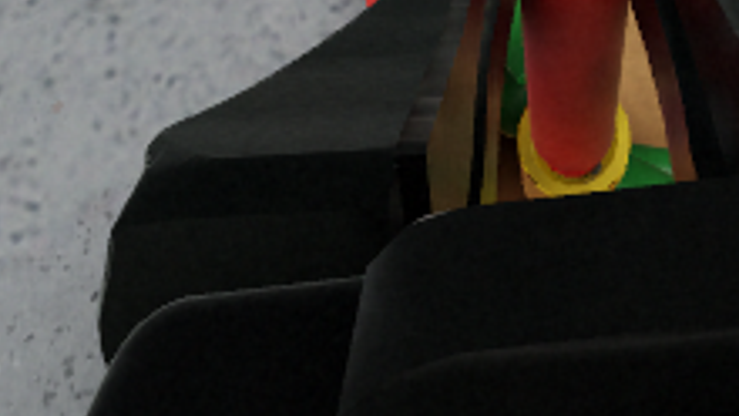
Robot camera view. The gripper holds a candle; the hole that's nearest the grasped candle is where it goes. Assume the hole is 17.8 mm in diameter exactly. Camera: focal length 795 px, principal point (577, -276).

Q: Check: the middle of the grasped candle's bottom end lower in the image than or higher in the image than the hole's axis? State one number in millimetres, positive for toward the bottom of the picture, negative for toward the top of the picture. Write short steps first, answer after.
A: Lower end at (572, 146), hole at (573, 136)
Gap along the axis ≈ 11.5 mm
Pushed straight in, it lands at (571, 161)
Its miss has a component of 25.6 px toward the bottom of the picture
Scale that way ≈ 5.22 px/mm
Offset = 25.6 / 5.22 = 4.9 mm
So: 4.9
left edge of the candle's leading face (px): (541, 145)
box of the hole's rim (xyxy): [530, 90, 617, 185]
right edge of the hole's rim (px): (617, 136)
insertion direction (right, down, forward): [-0.01, 0.68, 0.74]
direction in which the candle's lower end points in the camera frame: [-0.01, 0.73, 0.68]
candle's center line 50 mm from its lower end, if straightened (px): (575, 51)
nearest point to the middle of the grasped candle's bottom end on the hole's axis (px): (574, 119)
